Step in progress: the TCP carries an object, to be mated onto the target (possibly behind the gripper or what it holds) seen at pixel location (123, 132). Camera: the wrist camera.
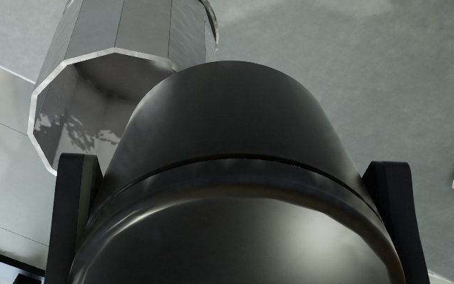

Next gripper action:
Swing the object's tail end 4° farther from the camera, pivoting on its leading end. Shift the object 26 mm left and 4 mm farther from the camera. Then slide it straight on.
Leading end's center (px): [227, 151]
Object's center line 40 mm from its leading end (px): [236, 272]
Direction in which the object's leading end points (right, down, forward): [-0.01, -0.52, 0.85]
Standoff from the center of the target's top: 11 mm
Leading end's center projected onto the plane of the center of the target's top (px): [226, 125]
